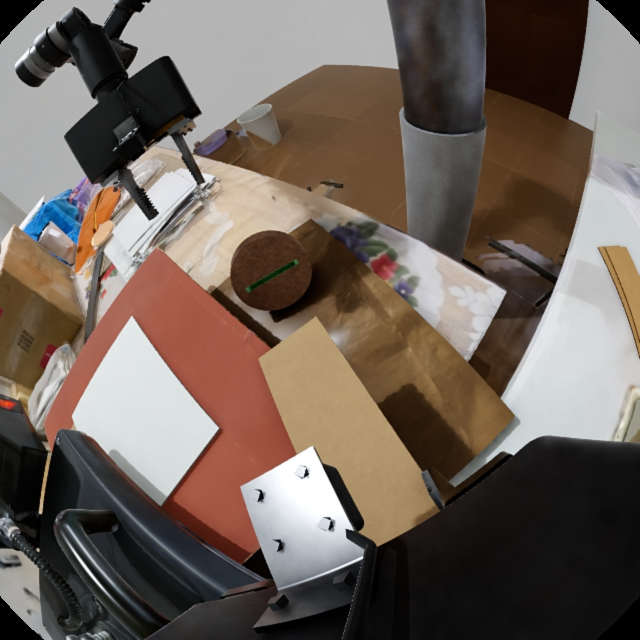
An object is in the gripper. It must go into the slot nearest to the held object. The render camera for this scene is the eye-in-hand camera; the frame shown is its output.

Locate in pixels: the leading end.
[287, 338]
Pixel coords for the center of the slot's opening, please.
[271, 275]
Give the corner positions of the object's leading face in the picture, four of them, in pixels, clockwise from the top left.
[258, 358], [316, 316], [317, 318], [260, 360]
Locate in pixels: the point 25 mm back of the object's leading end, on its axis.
[297, 358]
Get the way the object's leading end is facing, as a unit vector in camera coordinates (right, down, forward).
[-0.40, -0.58, 0.71]
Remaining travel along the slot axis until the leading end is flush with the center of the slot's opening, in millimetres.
Can't tell exactly at this size: probably 116 to 154 mm. A closer look would settle it.
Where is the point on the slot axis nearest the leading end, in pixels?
[289, 343]
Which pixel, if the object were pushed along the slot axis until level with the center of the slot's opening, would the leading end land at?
[270, 272]
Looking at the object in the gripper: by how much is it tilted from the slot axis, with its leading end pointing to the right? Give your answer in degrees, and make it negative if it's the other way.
-8
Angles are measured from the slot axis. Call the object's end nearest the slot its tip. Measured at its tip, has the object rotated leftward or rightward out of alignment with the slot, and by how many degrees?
Leftward, 8°
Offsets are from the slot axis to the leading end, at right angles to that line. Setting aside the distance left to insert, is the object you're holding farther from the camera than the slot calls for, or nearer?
Nearer
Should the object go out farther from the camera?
Yes
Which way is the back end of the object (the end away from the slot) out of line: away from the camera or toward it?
Away from the camera
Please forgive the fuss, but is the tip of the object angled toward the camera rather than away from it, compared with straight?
Yes
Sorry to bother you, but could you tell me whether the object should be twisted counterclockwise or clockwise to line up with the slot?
Clockwise
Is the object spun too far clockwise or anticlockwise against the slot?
anticlockwise
